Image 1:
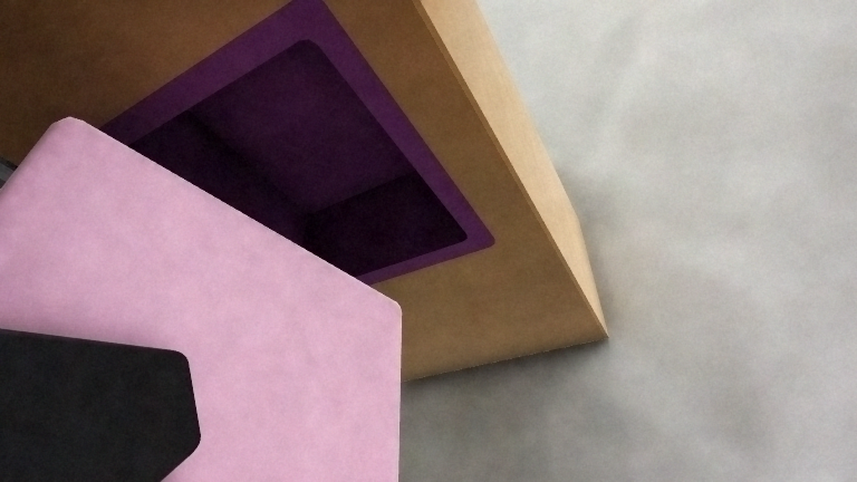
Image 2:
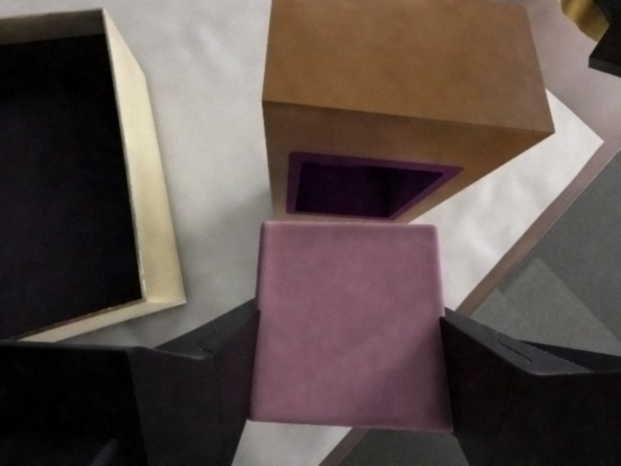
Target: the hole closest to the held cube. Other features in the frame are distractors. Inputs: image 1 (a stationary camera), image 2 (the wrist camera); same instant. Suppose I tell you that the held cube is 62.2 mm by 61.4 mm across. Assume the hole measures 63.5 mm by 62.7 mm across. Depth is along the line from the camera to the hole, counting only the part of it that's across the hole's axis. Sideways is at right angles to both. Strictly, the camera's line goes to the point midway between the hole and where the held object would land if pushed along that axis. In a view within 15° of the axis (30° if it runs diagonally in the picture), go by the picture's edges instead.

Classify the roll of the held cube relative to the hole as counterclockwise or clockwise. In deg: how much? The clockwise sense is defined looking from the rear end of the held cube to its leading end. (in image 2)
counterclockwise, 9°

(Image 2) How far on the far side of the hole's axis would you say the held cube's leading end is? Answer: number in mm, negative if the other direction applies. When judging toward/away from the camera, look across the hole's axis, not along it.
-15.7

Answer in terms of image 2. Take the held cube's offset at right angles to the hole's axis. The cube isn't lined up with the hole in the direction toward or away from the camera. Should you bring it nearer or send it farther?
Farther

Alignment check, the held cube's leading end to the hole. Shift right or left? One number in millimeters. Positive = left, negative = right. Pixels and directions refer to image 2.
-6.9

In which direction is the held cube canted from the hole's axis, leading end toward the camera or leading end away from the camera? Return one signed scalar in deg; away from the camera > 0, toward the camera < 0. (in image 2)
-2

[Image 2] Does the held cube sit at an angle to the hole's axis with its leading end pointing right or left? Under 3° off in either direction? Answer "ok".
ok

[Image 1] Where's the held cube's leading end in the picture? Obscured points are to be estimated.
[181, 291]

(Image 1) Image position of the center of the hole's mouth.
[296, 206]

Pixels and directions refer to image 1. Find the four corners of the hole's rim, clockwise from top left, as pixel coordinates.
[91, 168], [309, 34], [470, 239], [290, 298]

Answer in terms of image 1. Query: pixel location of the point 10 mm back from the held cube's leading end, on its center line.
[164, 339]

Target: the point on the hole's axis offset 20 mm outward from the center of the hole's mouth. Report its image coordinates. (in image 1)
[280, 275]

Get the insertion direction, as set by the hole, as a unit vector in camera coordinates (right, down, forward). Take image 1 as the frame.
[0.01, -0.79, 0.62]

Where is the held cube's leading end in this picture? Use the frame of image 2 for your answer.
[341, 239]

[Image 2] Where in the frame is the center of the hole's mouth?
[355, 195]

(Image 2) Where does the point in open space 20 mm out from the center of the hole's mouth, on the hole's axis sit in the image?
[355, 231]

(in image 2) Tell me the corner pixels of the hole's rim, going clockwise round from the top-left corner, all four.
[302, 159], [446, 172], [388, 217], [294, 211]

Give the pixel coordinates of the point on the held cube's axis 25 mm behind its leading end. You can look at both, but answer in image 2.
[341, 295]

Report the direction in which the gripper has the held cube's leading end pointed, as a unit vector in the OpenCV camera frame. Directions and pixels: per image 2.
[0.03, -0.97, 0.23]

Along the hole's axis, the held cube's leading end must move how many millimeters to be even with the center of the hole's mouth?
28.2 mm

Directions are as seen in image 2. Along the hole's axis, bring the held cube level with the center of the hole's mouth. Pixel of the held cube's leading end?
[341, 183]

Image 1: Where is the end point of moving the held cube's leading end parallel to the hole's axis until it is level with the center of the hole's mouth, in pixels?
[222, 187]

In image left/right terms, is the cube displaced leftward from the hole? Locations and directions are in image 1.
Yes

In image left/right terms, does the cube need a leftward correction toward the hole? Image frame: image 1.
No

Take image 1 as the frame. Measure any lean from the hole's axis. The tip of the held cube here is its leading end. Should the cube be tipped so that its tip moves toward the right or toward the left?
Its tip should move toward the right.

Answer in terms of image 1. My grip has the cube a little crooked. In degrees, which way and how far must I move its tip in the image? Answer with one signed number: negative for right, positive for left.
-2°
